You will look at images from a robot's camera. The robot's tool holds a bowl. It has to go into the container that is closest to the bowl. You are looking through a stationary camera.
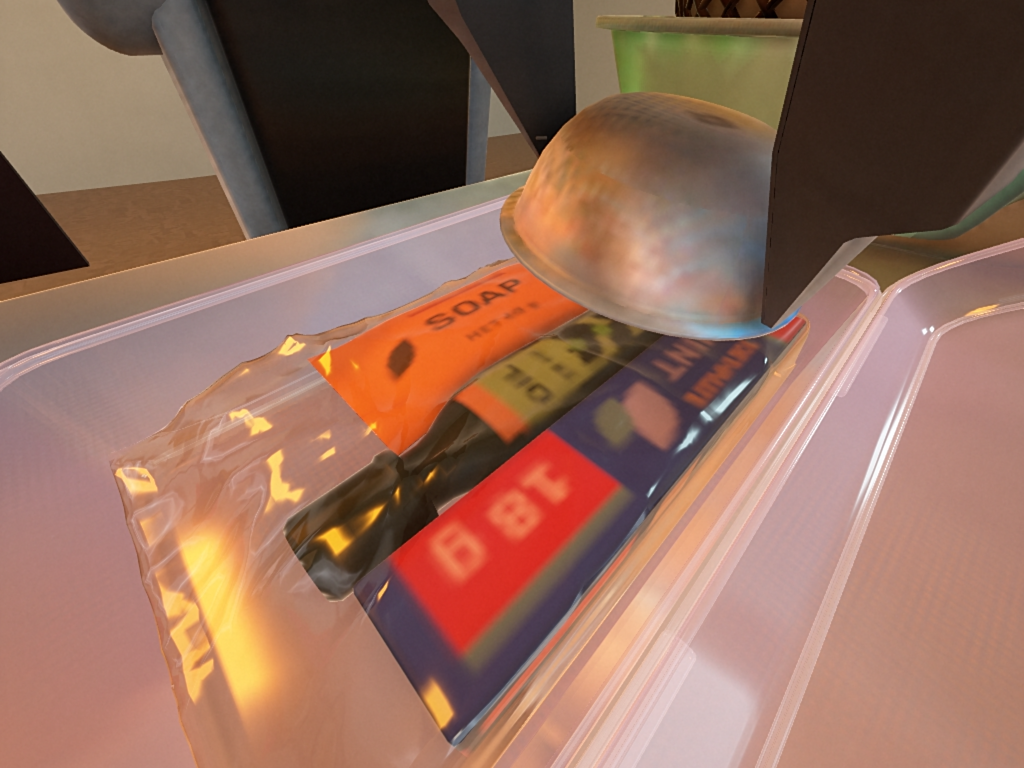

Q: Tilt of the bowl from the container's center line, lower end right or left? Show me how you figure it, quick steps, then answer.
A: Lower end at [647, 239]
20 mm back along its center line: [697, 120]
If it were straight, that would be at [678, 116]
The difference has a component of 18.4 px right
At about 6.63 px/mm, that's 18.4 / 6.63 = 2.8 mm
Its back end leans asin(2.8 / 20) = 8° that way, so its lower end points left
=> Left
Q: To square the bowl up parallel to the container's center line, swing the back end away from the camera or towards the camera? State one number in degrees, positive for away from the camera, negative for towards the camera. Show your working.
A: If it were straight, the bowl would be seen about 68° from end-on
It's seen about 66° from end-on
Its back end leans 68 - 66 = 2° towards the camera, so its lower end points away from the camera
=> 2
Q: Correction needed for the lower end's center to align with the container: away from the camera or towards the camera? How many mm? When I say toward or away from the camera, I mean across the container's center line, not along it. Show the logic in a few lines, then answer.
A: Lower end at [647, 239], container at [504, 315]
Gap along the axis ≈ 14.3 mm
Pushed straight in, it lands at [630, 303]
Its miss has a component of 25.1 px away from the camera
Scale that way ≈ 2.56 px/mm
Offset = 25.1 / 2.56 = 9.8 mm
=> Towards, 9.8 mm
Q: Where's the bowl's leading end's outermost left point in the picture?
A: [502, 208]
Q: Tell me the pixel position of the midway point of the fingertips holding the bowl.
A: [649, 232]
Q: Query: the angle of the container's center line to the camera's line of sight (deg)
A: 56°
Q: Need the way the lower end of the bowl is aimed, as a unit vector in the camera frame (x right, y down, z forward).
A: [-0.14, 0.66, 0.74]
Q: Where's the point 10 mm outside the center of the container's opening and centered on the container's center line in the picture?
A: [504, 271]
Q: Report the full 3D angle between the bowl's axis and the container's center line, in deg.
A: 9°
